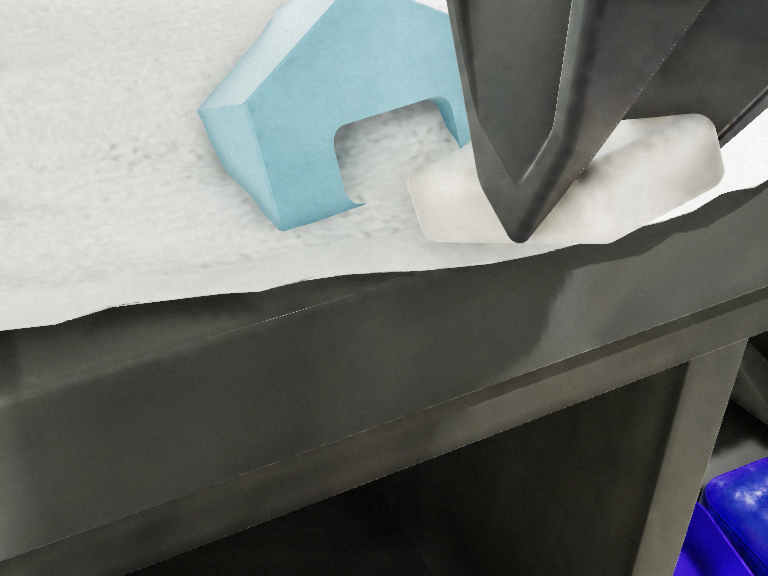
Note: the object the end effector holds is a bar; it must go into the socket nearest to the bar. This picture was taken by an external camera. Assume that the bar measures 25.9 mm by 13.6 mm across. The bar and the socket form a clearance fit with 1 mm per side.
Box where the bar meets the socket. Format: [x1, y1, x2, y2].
[190, 0, 660, 470]
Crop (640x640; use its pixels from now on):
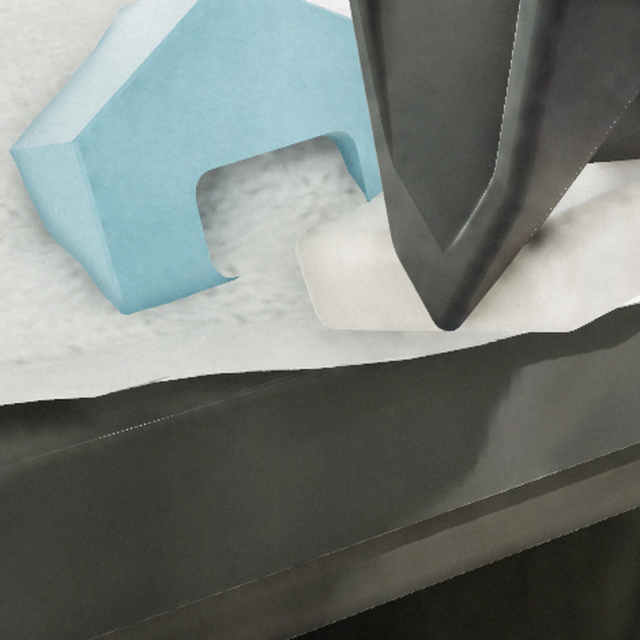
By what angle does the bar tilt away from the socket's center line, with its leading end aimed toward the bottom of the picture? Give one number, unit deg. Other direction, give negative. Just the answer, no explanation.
+2
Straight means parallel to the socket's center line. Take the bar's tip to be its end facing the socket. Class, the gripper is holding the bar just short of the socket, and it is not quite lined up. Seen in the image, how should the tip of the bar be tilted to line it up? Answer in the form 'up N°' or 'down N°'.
up 2°
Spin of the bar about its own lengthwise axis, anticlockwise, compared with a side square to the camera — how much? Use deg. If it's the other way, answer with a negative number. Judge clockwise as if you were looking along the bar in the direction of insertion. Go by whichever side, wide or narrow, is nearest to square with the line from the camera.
+18
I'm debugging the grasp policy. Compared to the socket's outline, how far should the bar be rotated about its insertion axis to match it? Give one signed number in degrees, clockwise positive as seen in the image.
3°
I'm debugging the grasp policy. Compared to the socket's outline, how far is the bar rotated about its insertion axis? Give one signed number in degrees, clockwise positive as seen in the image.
-3°
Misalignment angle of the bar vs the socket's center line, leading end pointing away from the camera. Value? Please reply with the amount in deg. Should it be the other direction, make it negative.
-1
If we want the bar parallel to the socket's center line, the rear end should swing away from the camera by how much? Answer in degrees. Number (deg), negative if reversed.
-1
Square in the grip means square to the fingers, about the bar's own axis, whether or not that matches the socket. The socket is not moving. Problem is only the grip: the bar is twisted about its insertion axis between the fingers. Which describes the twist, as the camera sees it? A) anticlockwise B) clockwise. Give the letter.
A
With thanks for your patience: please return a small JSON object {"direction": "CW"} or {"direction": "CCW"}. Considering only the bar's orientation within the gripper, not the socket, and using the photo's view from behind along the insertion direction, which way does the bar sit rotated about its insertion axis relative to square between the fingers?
{"direction": "CCW"}
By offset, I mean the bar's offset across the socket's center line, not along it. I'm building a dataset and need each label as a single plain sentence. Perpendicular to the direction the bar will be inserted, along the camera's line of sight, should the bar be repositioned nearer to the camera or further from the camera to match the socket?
It should be repositioned nearer to the camera.
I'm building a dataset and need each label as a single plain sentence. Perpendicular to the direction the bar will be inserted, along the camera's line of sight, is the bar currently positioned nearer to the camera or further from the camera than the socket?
It is positioned further from the camera.
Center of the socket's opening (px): (285, 203)
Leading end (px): (374, 249)
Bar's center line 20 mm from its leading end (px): (470, 245)
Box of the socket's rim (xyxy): [188, 125, 375, 283]
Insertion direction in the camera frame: [-0.48, -0.11, 0.87]
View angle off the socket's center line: 30°
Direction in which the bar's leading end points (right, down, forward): [-0.49, -0.07, 0.87]
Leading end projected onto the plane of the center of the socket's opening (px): (291, 246)
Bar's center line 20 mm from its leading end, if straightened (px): (468, 252)
